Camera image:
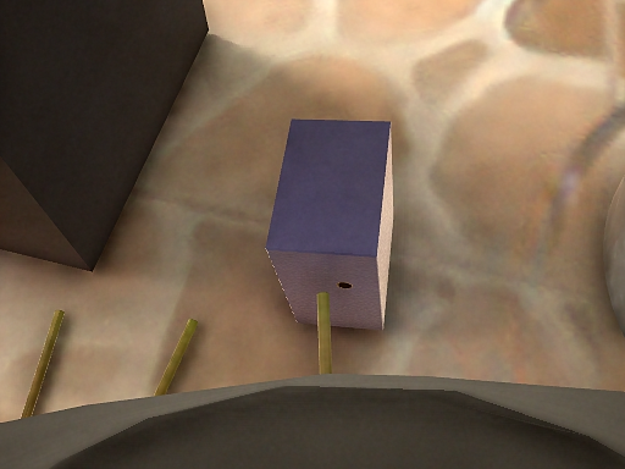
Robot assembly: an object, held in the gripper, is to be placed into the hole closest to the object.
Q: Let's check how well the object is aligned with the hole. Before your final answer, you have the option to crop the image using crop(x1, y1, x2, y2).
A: crop(260, 230, 440, 410)
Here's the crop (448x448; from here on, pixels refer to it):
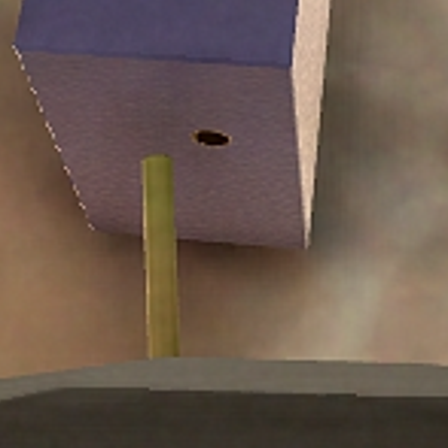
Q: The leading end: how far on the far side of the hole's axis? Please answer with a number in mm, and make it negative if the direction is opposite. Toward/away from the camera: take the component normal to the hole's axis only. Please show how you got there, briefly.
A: Leading end at x=157, y=160, hole at x=211, y=138
Gap along the axis ≈ 6.0 mm
Pushed straight in, it lands at x=163, y=117
Its miss has a component of 14.4 px nearer to the camera
Scale that way ≈ 3.15 px/mm
Offset = 14.4 / 3.15 = 4.6 mm
=> -4.6
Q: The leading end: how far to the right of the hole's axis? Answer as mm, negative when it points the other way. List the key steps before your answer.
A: Leading end at x=157, y=160, hole at x=211, y=138
Gap along the axis ≈ 6.0 mm
Pushed straight in, it lands at x=163, y=117
Its miss has a component of 49.7 px to the left
Scale that way ≈ 7.77 px/mm
Offset = 49.7 / 7.77 = 6.4 mm
=> -6.4
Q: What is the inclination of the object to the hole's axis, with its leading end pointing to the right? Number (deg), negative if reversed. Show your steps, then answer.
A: Leading end at x=157, y=160
20 mm back along its center line: x=161, y=314
If it were straight, that would be at x=135, y=312
The difference has a component of 25.9 px to the right
At about 8.38 px/mm, that's 25.9 / 8.38 = 3.1 mm
Its rear end leans asin(3.1 / 20) = 9° that way, so its leading end points to the left
=> -9
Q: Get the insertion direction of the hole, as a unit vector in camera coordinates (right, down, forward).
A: [0.14, -0.87, 0.47]
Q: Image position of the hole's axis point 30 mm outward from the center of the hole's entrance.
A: x=182, y=363
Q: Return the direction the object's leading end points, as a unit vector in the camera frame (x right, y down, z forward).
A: [-0.01, -0.88, 0.47]
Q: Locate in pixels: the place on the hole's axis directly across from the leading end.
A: x=205, y=180
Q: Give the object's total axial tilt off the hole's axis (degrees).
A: 9
